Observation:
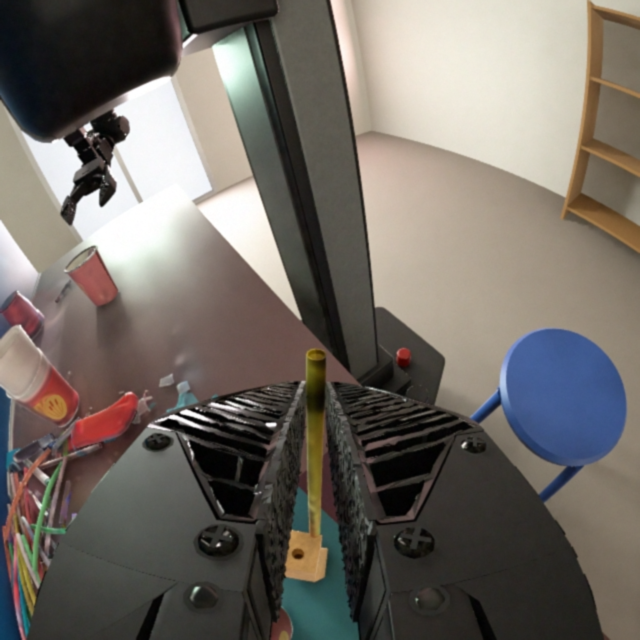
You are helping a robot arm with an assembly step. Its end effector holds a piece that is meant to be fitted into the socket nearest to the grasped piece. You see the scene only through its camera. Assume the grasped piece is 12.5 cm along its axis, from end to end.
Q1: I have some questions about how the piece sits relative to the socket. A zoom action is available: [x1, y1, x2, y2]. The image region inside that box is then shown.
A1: [270, 490, 370, 590]
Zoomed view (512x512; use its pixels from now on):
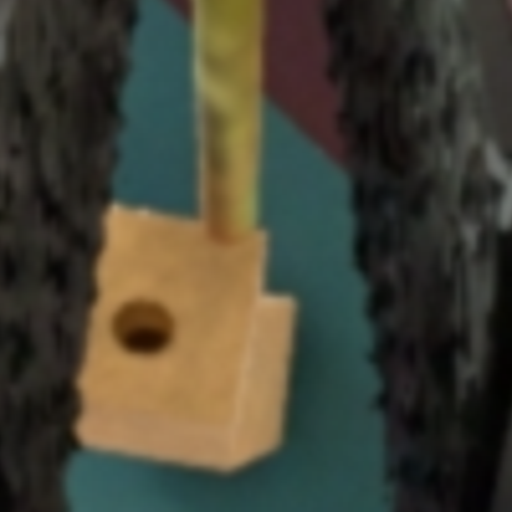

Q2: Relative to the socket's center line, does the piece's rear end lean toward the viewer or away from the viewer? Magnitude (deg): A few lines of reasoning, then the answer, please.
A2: If it were straight, the piece would be seen about 18° from end-on
It's seen about 23° from end-on
Its rear end leans 23 - 18 = 5° away from the viewer, so its leading end points toward the viewer
Answer: Away, 5°

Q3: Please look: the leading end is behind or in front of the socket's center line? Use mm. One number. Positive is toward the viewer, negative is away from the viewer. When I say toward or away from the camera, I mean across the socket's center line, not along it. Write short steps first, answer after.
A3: Leading end at [229, 222], socket at [142, 326]
Gap along the axis ≈ 5.7 mm
Pushed straight in, it lands at [229, 236]
Its miss has a component of 86.5 px away from the viewer
Scale that way ≈ 7.94 px/mm
Offset = 86.5 / 7.94 = 10.9 mm
Answer: -10.9

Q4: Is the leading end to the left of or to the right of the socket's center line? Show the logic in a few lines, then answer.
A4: Leading end at [229, 222], socket at [142, 326]
Gap along the axis ≈ 5.7 mm
Pushed straight in, it lands at [229, 236]
Its miss has a component of 91.8 px to the right
Scale that way ≈ 8.97 px/mm
Offset = 91.8 / 8.97 = 10.2 mm
Answer: Right
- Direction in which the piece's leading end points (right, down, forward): [-0.02, 0.88, 0.47]
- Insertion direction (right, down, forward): [-0.02, 0.83, 0.55]
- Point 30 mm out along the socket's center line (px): [130, 255]
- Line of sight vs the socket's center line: 14°
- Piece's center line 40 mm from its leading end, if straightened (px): [232, 94]
